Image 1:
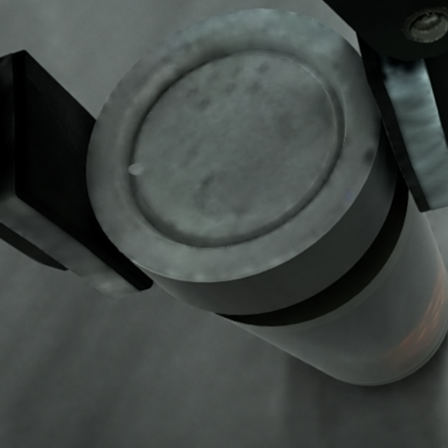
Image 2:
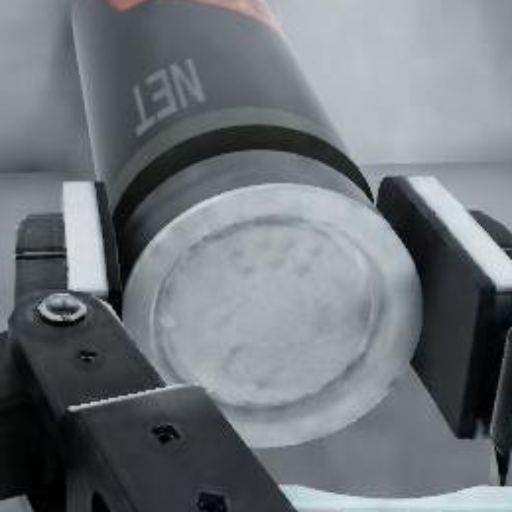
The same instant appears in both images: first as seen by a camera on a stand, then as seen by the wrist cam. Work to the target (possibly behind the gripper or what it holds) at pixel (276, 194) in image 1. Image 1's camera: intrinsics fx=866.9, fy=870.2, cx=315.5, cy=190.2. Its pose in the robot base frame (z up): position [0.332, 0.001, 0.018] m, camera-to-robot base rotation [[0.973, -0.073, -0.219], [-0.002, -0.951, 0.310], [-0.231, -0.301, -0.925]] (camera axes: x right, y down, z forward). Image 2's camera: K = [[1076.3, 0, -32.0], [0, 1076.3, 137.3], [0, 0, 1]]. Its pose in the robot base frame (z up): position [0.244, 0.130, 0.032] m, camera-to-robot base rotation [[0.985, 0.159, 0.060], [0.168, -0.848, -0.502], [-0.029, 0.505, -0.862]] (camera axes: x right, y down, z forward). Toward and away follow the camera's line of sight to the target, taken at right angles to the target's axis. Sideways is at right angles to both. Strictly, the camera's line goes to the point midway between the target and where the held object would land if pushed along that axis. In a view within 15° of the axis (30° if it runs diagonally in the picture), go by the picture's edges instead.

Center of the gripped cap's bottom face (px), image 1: (257, 179)
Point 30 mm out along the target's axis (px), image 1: (209, 120)
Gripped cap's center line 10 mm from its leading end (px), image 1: (233, 144)
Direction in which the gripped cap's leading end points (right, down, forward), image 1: [0.26, 0.45, 0.86]
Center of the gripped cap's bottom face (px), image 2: (249, 278)
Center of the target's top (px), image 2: (241, 239)
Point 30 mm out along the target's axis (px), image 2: (285, 375)
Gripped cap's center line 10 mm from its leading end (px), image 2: (264, 313)
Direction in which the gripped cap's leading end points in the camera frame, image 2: [0.04, -0.36, 0.93]
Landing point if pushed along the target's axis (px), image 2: (237, 241)
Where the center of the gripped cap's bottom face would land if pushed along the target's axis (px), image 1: (274, 197)

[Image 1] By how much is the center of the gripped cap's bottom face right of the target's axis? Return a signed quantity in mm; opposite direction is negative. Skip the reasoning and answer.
-0.3

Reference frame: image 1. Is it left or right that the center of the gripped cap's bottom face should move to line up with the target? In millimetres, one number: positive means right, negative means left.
0.3

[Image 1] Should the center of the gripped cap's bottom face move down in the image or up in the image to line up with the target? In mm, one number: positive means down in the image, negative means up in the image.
-0.6

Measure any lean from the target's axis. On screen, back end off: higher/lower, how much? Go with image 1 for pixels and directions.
Higher, 9°

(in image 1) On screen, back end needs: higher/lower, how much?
Lower, 9°

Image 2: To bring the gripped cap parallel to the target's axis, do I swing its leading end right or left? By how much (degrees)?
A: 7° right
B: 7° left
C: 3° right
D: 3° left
C
